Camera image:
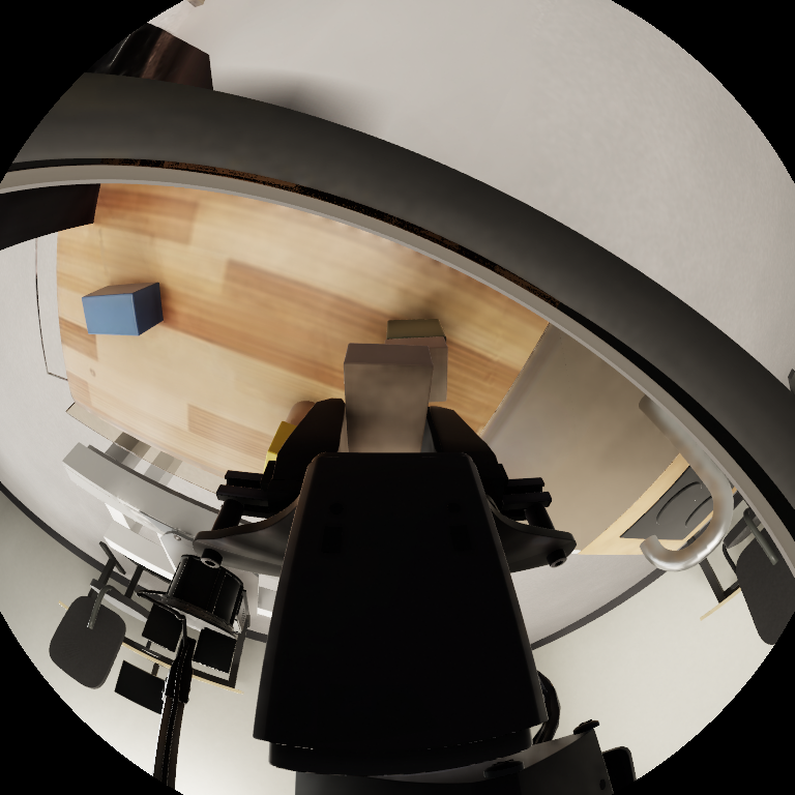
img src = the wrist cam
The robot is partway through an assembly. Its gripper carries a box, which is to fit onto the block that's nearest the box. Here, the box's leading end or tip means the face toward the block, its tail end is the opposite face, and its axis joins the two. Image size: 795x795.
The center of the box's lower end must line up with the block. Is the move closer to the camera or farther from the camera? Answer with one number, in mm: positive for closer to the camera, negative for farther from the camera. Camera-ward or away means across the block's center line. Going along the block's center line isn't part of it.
0.4

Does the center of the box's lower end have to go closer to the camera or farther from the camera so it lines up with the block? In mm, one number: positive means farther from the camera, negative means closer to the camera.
-0.4

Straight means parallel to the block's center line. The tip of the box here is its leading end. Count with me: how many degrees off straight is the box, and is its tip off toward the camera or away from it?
4.5 degrees, toward the camera.

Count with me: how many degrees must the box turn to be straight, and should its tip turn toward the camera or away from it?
4.5 degrees, away from the camera.

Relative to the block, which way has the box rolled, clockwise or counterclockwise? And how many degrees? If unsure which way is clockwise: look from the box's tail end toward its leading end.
clockwise, 6.3°

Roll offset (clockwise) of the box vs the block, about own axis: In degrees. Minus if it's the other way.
6.3

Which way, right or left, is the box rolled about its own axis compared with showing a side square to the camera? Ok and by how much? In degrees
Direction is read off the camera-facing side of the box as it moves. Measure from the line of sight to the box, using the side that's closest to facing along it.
right, 1.7°

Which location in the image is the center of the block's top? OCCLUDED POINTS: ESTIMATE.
(417, 377)

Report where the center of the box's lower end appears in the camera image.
(385, 409)

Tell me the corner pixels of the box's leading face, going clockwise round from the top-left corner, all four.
(348, 342), (428, 345), (413, 459), (352, 458)

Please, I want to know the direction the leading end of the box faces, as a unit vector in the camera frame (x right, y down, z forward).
[-0.03, -0.59, 0.80]

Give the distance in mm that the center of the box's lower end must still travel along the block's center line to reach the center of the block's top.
25.2 mm

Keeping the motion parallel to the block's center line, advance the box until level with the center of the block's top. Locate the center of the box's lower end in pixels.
(386, 379)

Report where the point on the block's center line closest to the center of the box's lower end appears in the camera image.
(421, 407)

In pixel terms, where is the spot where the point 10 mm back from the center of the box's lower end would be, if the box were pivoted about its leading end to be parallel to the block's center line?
(385, 424)
